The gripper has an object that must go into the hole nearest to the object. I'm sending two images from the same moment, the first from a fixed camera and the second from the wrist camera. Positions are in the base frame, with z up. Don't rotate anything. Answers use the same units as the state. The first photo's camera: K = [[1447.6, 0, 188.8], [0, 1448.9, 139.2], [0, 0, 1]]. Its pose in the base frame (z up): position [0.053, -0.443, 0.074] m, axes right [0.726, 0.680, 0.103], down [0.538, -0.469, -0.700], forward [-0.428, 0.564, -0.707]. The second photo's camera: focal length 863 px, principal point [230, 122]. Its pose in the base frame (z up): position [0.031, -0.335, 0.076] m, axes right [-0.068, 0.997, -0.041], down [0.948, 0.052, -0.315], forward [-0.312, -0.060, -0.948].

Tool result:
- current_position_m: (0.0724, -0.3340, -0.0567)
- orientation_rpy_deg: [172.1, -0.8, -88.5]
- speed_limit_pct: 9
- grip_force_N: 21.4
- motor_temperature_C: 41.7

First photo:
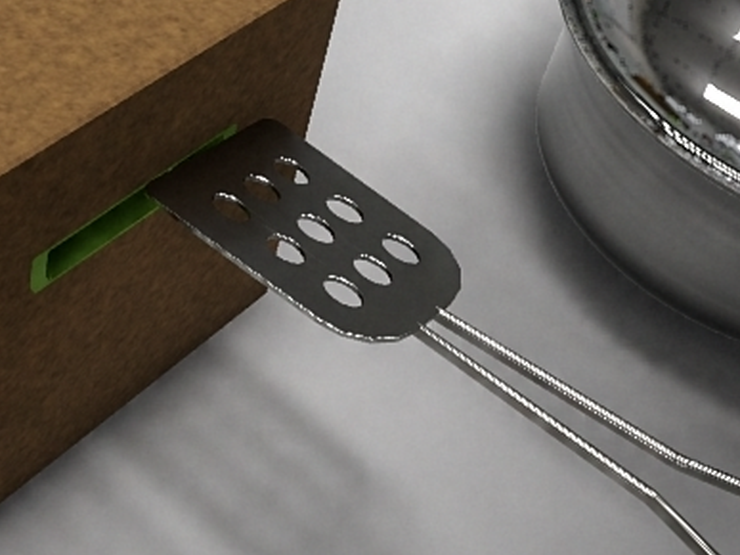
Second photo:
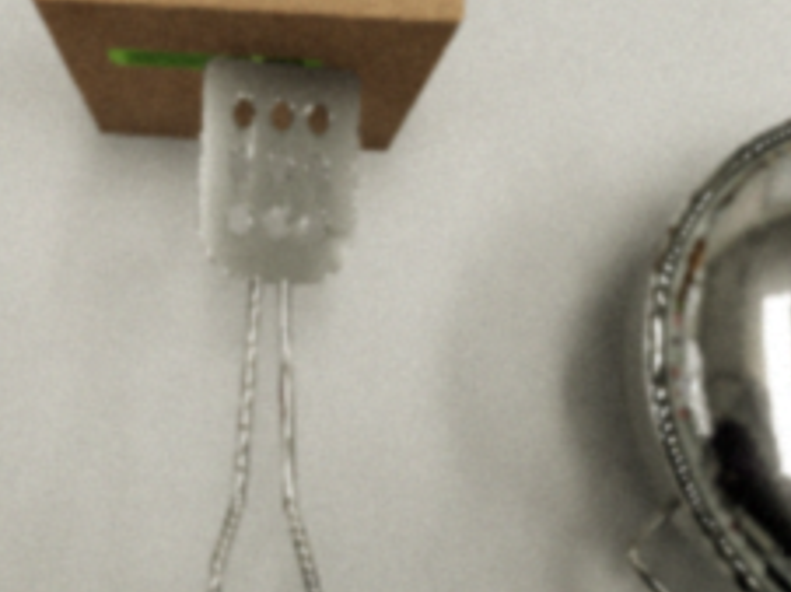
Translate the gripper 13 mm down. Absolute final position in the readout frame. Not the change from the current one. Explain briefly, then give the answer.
Now at (0.0724, -0.3340, -0.0567)
Move by (0.0000, 0.0000, -0.0130)
x: 0.0724 + 0.0000 = 0.0724
y: -0.3340 + 0.0000 = -0.3340
z: -0.0567 - 0.0130 = -0.0697
Final answer: (0.0724, -0.3340, -0.0697)
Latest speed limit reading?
9%
